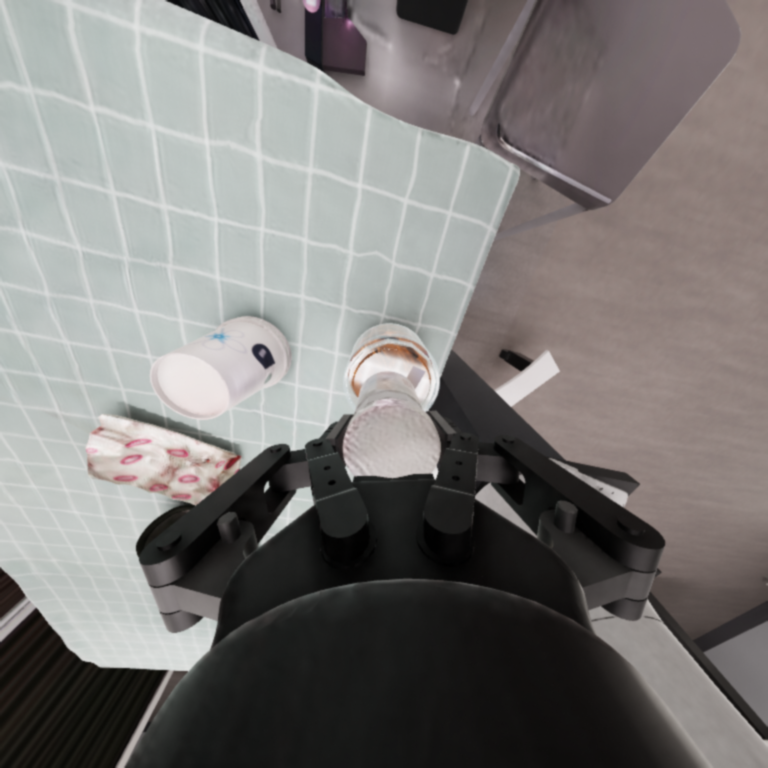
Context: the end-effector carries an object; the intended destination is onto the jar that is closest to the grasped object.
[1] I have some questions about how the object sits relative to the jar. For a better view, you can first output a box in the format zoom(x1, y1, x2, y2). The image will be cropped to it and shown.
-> zoom(320, 340, 470, 490)
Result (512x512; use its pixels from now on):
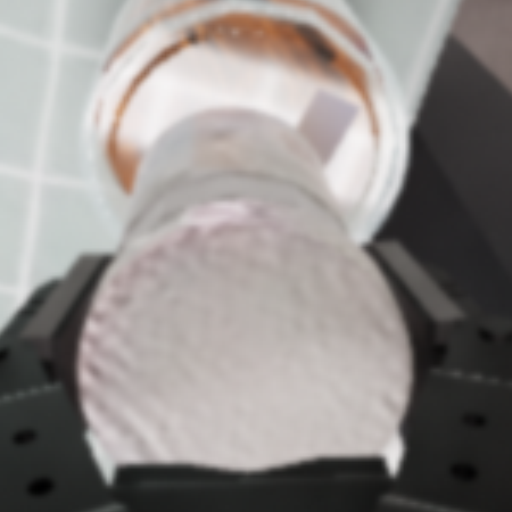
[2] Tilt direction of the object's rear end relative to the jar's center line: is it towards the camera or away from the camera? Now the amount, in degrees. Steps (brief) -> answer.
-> Leading end at (242, 344)
10 mm back along its center line: (244, 377)
If it were straight, that would be at (245, 385)
The difference has a component of 6.8 px towards the camera
At about 4.76 px/mm, that's 6.8 / 4.76 = 1.4 mm
Its rear end leans asin(1.4 / 10) = 8° that way, so its leading end points away from the camera
Answer: Towards, 8°
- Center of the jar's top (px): (237, 303)
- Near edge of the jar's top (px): (229, 194)
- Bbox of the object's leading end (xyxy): [86, 199, 398, 474]
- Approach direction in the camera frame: [-0.02, -0.42, 0.91]
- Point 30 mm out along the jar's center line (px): (245, 417)
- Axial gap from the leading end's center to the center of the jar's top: 16.1 mm
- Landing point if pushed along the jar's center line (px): (238, 290)
